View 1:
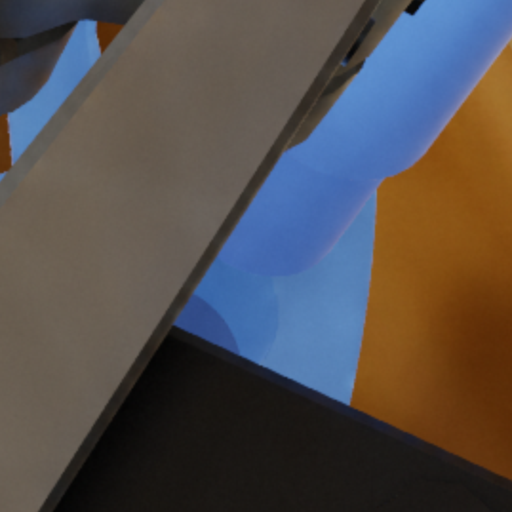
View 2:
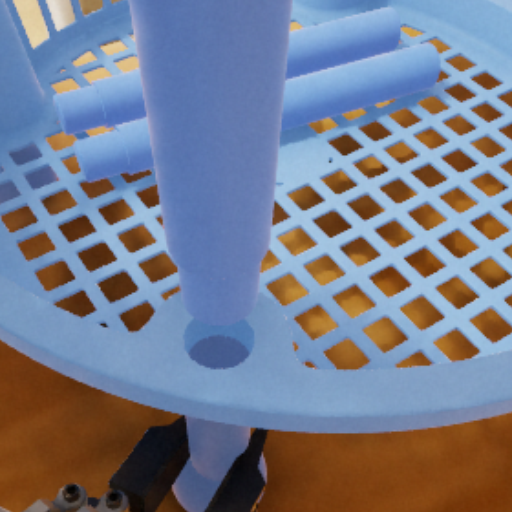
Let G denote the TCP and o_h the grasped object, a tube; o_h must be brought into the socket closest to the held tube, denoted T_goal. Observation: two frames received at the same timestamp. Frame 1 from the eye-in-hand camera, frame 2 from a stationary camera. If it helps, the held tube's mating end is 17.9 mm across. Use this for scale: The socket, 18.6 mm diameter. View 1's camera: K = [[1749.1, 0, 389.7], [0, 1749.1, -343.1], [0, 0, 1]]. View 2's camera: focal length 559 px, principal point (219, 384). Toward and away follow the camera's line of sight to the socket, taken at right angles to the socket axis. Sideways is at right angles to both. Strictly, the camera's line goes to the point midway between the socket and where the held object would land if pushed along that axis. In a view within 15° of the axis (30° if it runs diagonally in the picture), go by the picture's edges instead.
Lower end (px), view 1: (254, 198)
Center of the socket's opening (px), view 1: (193, 300)
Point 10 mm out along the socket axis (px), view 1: (222, 247)
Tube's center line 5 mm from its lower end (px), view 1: (273, 170)
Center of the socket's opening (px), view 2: (219, 338)
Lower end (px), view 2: (220, 295)
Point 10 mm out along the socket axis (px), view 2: (219, 315)
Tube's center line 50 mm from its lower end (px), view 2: (214, 105)
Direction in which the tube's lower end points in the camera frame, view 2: [0.02, 0.45, 0.89]
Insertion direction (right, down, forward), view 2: [0.00, 0.49, 0.87]
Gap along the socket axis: 19 mm
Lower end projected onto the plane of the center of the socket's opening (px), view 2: (219, 340)
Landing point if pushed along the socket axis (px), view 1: (198, 299)

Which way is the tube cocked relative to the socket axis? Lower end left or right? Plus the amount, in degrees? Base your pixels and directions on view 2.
Right, 1°

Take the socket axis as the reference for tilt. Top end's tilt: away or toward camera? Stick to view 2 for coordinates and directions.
toward

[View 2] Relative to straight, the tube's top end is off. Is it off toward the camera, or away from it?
toward

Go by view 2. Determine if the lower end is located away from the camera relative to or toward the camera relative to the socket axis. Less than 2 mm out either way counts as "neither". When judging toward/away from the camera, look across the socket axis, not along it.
neither

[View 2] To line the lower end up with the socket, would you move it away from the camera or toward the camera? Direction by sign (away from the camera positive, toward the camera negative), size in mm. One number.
1

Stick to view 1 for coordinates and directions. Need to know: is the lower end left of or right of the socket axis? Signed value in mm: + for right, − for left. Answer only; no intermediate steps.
0
